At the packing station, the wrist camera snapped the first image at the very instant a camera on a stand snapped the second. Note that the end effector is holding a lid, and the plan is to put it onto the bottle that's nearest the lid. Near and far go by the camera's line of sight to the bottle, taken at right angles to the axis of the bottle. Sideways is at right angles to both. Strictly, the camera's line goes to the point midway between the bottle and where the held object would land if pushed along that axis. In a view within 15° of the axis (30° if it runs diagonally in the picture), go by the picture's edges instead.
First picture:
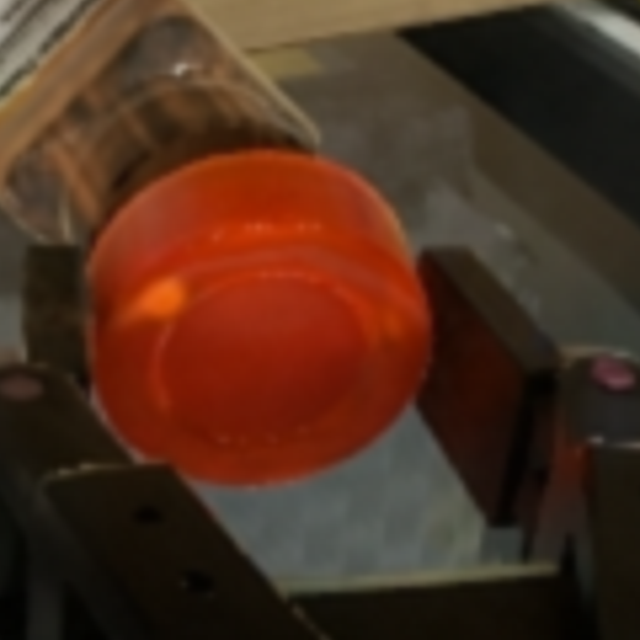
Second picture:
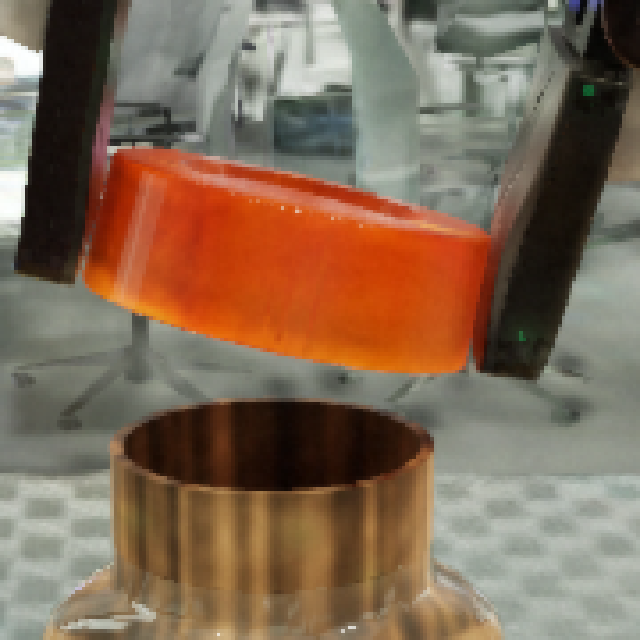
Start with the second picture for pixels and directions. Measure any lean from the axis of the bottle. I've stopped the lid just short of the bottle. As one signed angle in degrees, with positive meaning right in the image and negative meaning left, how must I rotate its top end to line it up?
-13°
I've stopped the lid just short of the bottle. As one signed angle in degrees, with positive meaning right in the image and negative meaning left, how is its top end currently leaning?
13°
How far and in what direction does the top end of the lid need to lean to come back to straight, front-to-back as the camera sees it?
5° toward the camera
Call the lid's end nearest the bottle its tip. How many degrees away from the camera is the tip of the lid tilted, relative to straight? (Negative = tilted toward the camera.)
-5°
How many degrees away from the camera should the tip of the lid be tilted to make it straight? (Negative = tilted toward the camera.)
5°
